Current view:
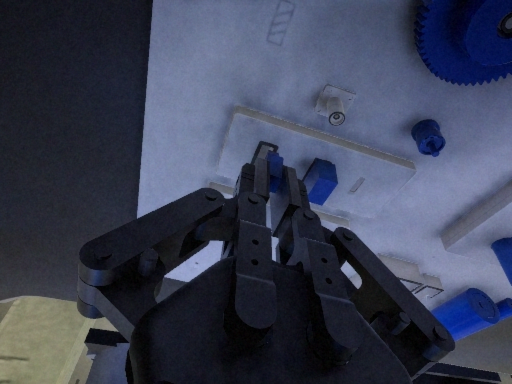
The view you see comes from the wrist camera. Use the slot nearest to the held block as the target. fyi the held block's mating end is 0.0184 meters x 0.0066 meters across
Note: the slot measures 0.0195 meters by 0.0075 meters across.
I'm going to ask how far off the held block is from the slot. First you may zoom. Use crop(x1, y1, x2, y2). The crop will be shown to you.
crop(220, 110, 320, 210)
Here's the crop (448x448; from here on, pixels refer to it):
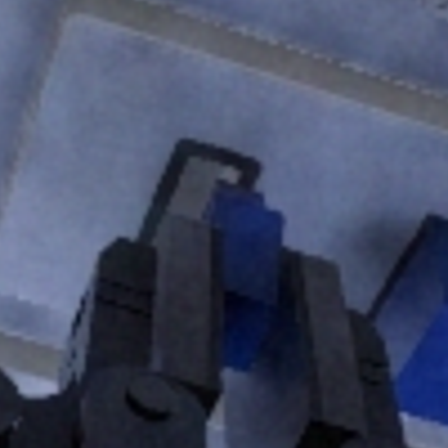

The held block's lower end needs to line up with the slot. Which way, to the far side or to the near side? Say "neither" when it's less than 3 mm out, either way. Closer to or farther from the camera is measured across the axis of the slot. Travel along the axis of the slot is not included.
neither

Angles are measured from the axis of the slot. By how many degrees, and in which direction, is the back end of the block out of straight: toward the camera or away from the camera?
19°, toward the camera

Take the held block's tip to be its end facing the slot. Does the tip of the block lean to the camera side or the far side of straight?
It leans to the far side, by 19°.

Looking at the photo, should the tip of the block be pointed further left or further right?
It should be pointed further right.
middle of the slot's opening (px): (193, 215)
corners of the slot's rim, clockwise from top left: (190, 154), (243, 170), (196, 271), (146, 256)
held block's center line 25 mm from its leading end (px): (227, 325)
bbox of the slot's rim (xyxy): [146, 154, 243, 271]
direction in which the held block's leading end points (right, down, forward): [-0.02, -0.46, 0.89]
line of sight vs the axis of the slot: 40 degrees
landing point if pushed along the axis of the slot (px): (218, 223)
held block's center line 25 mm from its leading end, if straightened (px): (206, 378)
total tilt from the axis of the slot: 19 degrees
